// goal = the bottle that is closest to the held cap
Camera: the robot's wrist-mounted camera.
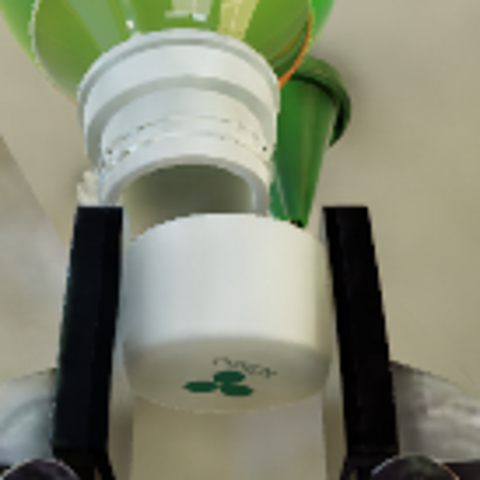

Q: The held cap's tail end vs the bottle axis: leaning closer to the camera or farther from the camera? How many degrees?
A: 4° farther
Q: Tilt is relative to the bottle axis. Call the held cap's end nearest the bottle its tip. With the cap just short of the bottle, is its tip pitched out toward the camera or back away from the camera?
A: Out toward the camera
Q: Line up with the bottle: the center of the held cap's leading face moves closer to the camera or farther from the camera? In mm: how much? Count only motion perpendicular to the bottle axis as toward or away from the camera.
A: 0.4 mm closer
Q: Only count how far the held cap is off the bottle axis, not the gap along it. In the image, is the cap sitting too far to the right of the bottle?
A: Yes
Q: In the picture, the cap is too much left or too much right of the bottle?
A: Too much right
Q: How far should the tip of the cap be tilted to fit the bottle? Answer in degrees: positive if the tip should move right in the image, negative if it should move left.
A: -5°
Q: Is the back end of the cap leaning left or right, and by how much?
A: Left, 5°
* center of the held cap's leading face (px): (226, 265)
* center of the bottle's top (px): (186, 209)
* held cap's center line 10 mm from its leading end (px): (226, 329)
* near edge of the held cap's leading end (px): (222, 208)
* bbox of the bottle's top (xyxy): [102, 155, 269, 255]
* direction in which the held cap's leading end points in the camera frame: [0.02, -0.88, 0.47]
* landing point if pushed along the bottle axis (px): (220, 207)
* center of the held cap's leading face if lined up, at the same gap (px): (191, 266)
